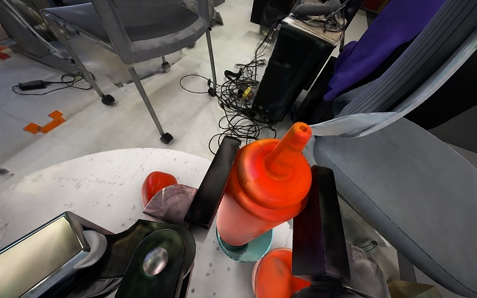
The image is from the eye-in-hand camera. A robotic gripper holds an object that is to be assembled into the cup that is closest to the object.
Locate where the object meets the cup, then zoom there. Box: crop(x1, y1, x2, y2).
crop(170, 130, 310, 270)
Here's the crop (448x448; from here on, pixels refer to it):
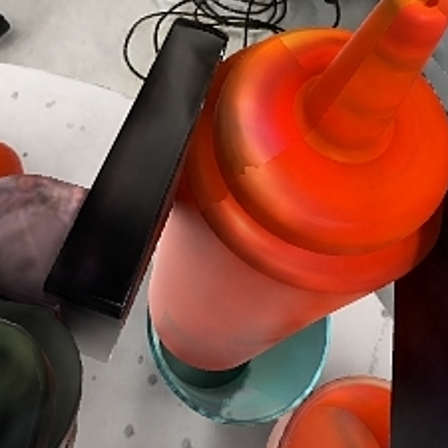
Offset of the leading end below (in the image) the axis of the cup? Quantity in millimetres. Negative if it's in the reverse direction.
-4.3
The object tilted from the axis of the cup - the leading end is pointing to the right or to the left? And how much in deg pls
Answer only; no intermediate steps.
1 deg left
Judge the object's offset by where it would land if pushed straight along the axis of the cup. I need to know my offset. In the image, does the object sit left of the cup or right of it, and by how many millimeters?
Left of it, 7.3 mm
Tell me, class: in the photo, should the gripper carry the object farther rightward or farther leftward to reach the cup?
It should carry it farther rightward.
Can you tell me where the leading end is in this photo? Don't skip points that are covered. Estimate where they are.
[214, 294]
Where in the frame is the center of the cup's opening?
[241, 313]
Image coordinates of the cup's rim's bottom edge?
[243, 423]
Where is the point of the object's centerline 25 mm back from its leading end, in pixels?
[232, 277]
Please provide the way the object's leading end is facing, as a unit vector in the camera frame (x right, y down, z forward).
[-0.17, 0.53, 0.83]
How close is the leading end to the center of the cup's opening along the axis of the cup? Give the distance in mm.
Unclear when looking along the axis: roughly 0 to 10 mm. A side view would settle it.
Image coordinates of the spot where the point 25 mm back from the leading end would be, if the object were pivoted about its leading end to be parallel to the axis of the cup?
[231, 277]
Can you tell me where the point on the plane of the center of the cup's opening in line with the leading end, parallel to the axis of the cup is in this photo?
[213, 295]
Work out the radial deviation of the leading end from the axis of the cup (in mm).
8.5
